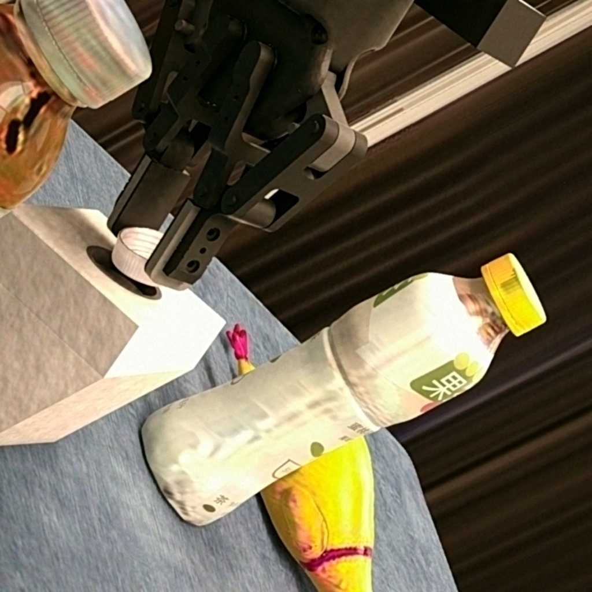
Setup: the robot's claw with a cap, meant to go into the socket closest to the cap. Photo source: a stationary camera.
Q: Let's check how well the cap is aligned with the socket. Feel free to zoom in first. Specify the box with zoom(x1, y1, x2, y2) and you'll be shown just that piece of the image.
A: zoom(30, 190, 200, 360)
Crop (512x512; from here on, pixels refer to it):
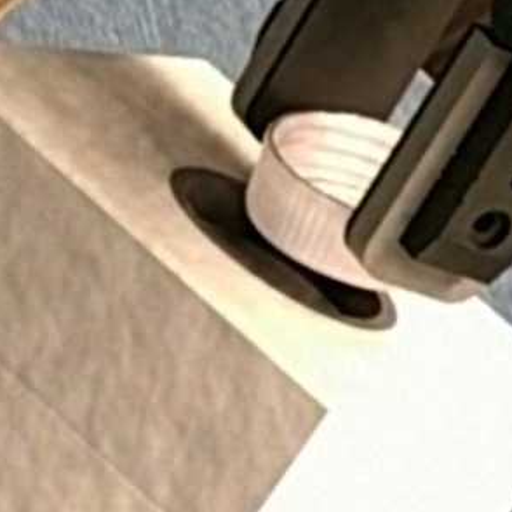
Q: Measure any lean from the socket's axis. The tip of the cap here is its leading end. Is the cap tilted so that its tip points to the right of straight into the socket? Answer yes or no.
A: yes
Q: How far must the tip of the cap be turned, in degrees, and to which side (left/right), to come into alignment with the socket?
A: 13 degrees, left
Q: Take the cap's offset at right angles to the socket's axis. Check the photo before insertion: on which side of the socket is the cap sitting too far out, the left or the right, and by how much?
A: The right, 6.9 mm
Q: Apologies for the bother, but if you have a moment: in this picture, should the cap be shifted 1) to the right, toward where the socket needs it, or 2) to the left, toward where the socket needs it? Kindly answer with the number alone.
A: 2
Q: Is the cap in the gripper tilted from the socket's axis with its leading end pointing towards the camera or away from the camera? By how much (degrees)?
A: Away, 9 deg
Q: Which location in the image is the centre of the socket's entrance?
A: (284, 248)
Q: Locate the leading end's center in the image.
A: (351, 237)
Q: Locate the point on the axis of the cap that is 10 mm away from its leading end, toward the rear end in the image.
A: (374, 177)
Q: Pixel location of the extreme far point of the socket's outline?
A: (303, 221)
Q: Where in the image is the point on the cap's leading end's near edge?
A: (327, 279)
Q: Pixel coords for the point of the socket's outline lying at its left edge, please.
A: (187, 182)
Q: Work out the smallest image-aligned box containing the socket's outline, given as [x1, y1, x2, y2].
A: [185, 177, 381, 319]
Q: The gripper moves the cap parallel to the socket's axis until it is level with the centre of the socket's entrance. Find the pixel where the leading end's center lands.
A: (325, 274)
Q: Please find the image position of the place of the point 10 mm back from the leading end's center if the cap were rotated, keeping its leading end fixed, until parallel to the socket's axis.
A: (389, 181)
